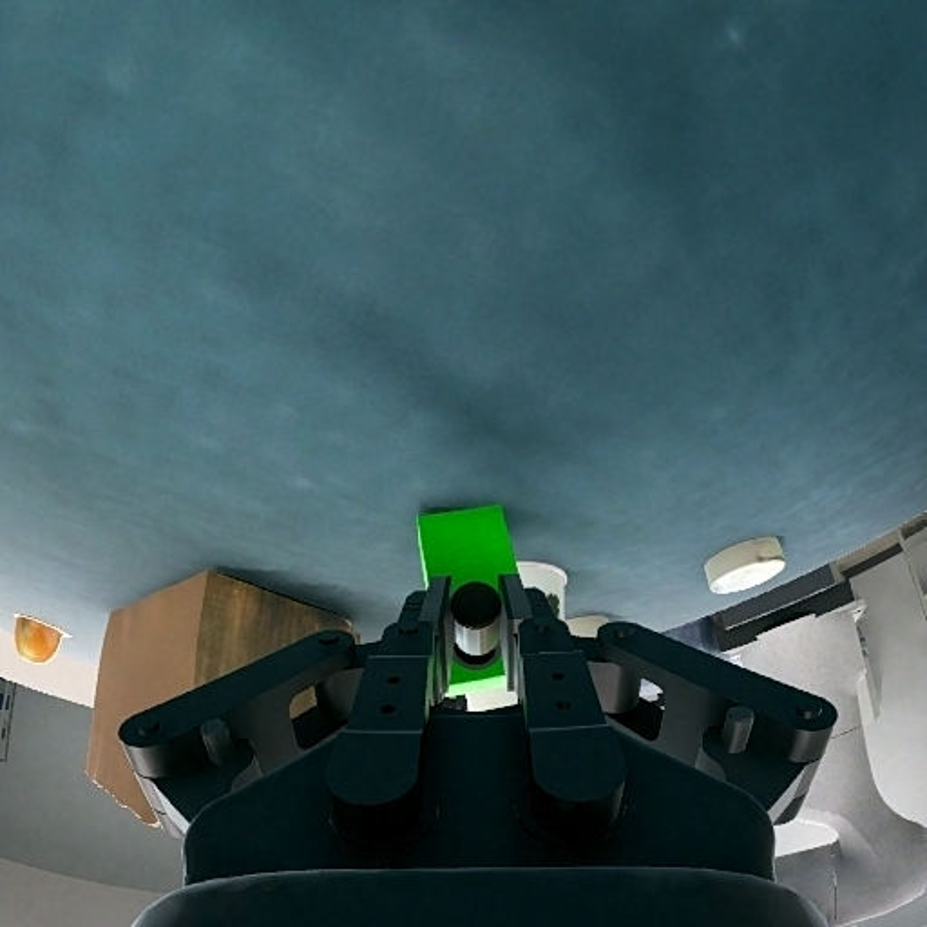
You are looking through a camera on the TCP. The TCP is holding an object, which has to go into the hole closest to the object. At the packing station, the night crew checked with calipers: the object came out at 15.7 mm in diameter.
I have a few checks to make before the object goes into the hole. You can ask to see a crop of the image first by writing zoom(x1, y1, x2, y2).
zoom(350, 560, 540, 750)
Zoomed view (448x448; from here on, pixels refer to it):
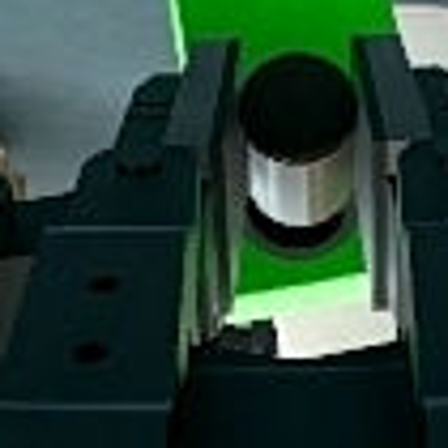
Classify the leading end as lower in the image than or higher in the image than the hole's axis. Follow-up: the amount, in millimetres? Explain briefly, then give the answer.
Leading end at [300, 175], hole at [297, 197]
Gap along the axis ≈ 10.8 mm
Pushed straight in, it lands at [295, 192]
Its miss has a component of 5.1 px up in the image
Scale that way ≈ 6.05 px/mm
Offset = 5.1 / 6.05 = 0.8 mm
=> 0.8 mm higher
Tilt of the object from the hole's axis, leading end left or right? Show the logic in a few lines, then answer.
Leading end at [300, 175]
30 mm back along its center line: [298, 114]
If it were straight, that would be at [317, 115]
The difference has a component of 18.8 px left
At about 8.02 px/mm, that's 18.8 / 8.02 = 2.3 mm
Its tail end leans asin(2.3 / 30) = 4° that way, so its leading end points right
=> Right
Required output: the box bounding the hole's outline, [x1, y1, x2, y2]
[243, 147, 350, 249]
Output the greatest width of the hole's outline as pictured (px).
106
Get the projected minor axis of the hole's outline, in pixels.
101
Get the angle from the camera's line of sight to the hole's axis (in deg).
14
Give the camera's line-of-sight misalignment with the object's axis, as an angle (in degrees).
15
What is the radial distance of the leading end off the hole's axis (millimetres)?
0.9
